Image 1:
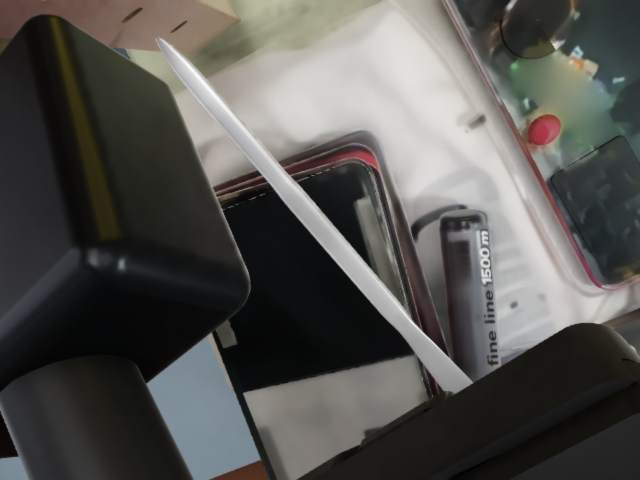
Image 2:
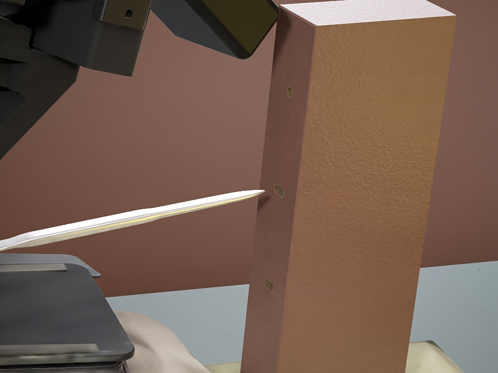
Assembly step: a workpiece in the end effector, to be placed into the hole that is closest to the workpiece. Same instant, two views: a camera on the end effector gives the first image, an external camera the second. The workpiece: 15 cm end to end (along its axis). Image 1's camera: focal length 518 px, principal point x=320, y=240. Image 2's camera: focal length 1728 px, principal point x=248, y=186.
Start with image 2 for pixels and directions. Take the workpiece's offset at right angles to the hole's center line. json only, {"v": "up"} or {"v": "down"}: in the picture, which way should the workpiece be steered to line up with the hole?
{"v": "down"}

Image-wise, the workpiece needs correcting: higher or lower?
Lower

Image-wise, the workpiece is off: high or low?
High

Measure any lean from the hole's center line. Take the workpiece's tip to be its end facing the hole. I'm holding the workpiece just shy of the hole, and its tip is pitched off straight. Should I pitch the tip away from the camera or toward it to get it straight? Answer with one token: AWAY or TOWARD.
TOWARD

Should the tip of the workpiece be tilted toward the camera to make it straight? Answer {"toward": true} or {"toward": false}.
{"toward": true}

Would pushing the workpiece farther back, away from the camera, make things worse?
No

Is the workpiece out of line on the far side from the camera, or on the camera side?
On the camera side, 3 mm.

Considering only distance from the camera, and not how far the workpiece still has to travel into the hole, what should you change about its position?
Move it farther from the camera

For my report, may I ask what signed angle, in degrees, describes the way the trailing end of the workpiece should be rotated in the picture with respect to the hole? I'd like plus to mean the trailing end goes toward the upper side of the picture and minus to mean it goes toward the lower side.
+4°

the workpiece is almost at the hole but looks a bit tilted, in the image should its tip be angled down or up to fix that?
its tip should be angled down.

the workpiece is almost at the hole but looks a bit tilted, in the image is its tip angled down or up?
its tip is angled up.
